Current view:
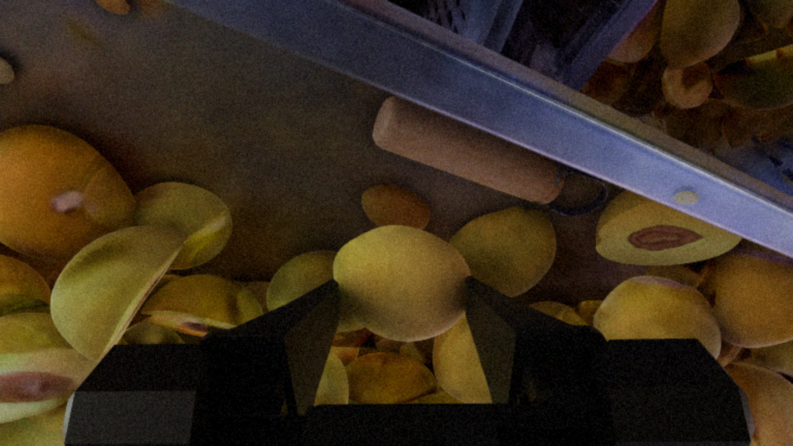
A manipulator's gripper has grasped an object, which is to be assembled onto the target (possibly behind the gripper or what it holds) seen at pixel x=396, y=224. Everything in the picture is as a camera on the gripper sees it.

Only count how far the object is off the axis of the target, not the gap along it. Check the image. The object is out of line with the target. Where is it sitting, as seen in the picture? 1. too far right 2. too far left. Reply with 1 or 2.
1

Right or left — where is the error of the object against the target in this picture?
Right

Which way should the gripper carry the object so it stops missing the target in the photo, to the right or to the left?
It should carry it to the left.

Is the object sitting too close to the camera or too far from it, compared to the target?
Too far

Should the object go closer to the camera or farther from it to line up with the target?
Closer

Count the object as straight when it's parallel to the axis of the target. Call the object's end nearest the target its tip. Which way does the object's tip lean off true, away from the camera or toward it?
Away

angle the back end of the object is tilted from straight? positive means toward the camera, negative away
+11°

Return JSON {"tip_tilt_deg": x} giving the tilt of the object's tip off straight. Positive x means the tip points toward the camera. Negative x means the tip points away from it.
{"tip_tilt_deg": -11}
